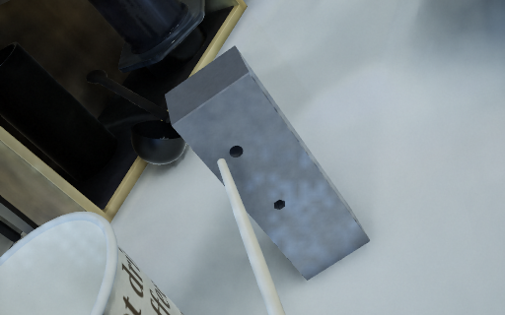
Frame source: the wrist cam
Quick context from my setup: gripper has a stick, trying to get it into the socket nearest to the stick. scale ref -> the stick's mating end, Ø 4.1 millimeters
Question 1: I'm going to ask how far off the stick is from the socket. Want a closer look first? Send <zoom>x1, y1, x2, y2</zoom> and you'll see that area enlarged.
<zoom>160, 110, 260, 210</zoom>
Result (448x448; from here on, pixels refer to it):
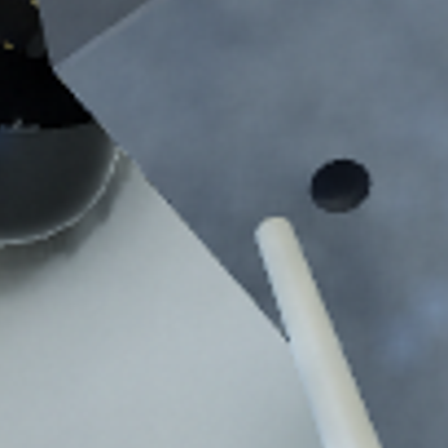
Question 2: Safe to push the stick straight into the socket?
No. Tilt the stick's rear end 15° nearer to the camera, pivoting on its leading end. Move the stick 7.0 mm to the right. Then push it straight in.
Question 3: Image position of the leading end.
(272, 227)
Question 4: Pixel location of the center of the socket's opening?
(340, 186)
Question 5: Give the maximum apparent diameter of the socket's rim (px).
63 px
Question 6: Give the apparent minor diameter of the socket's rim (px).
53 px
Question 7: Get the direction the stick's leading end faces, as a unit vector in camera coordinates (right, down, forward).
[-0.29, -0.70, 0.66]
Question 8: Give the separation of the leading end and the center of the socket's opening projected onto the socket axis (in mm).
2.9 mm
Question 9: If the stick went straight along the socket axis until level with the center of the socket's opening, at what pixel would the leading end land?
(267, 211)
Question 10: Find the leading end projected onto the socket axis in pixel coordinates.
(346, 202)
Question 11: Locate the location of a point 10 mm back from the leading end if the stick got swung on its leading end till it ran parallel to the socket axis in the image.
(292, 288)
